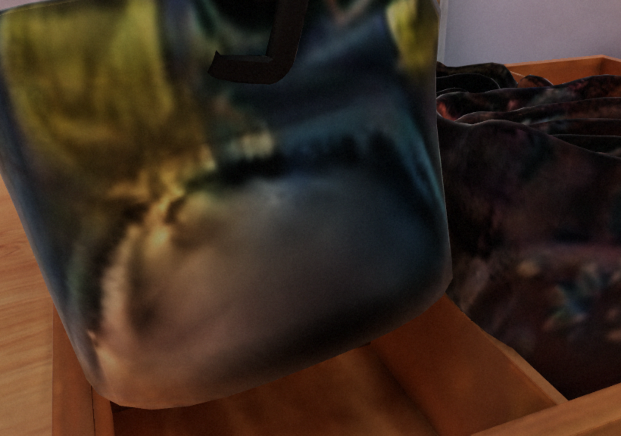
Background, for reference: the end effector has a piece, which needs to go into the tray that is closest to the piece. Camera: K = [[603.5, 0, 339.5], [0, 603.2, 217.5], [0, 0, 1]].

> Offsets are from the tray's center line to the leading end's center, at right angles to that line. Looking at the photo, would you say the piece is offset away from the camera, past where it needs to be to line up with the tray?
Yes
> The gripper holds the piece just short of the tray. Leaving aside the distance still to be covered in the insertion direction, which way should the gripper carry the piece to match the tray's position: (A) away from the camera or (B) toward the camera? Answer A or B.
B
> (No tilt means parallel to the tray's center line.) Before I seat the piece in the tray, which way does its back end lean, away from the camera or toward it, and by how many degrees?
Away from the camera, by 3 degrees.
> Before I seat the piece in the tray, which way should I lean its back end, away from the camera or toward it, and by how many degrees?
Toward the camera, by 3 degrees.
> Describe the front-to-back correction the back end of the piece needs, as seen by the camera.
Leaning toward the camera
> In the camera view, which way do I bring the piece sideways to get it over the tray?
To the right
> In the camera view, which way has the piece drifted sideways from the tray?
To the left
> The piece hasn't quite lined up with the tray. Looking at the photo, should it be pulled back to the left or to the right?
It should be pulled back to the right.
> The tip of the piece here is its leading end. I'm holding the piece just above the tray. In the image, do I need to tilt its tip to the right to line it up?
No
